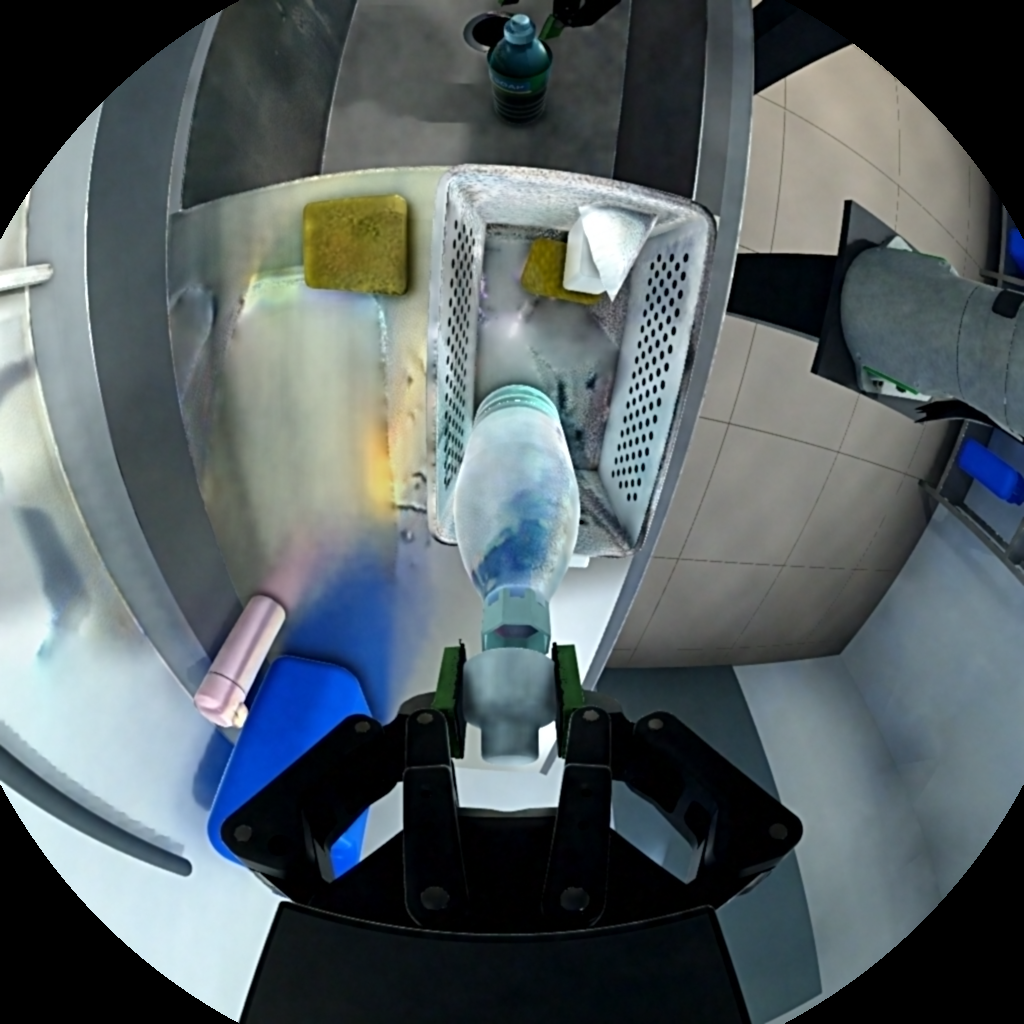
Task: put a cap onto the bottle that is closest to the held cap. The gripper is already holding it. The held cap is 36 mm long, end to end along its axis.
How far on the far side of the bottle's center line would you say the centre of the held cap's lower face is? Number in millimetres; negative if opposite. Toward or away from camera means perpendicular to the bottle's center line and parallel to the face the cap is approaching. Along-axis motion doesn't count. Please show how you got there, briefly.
Leading end at (509, 668), bottle at (515, 644)
Gap along the axis ≈ 13.3 mm
Pushed straight on, it lands at (510, 641)
Its miss has a component of 3.2 px closer to the camera
Scale that way ≈ 1.55 px/mm
Offset = 3.2 / 1.55 = 2.1 mm
=> -2.1
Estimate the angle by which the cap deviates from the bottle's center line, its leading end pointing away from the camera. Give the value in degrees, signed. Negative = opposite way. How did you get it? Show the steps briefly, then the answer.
If it were straight, the cap would be seen about 55° from end-on
It's seen about 63° from end-on
Its tail end leans 63 - 55 = 8° farther from the camera, so its leading end points closer to the camera
=> -8
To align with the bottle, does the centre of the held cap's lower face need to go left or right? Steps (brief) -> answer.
Leading end at (509, 668), bottle at (515, 644)
Gap along the axis ≈ 13.3 mm
Pushed straight on, it lands at (510, 641)
Its miss has a component of 5.4 px left
Scale that way ≈ 2.53 px/mm
Offset = 5.4 / 2.53 = 2.1 mm
=> Right
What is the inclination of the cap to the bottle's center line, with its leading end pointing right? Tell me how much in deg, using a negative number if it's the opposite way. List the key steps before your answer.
Leading end at (509, 668)
30 mm back along its center line: (510, 744)
If it were straight, that would be at (508, 740)
The difference has a component of 1.7 px right
At about 3.03 px/mm, that's 1.7 / 3.03 = 0.6 mm
Its tail end leans asin(0.6 / 30) = 1° that way, so its leading end points left
=> -1
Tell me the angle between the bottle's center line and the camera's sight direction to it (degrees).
52 degrees
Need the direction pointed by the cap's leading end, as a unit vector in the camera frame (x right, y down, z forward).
[-0.01, -0.66, 0.75]
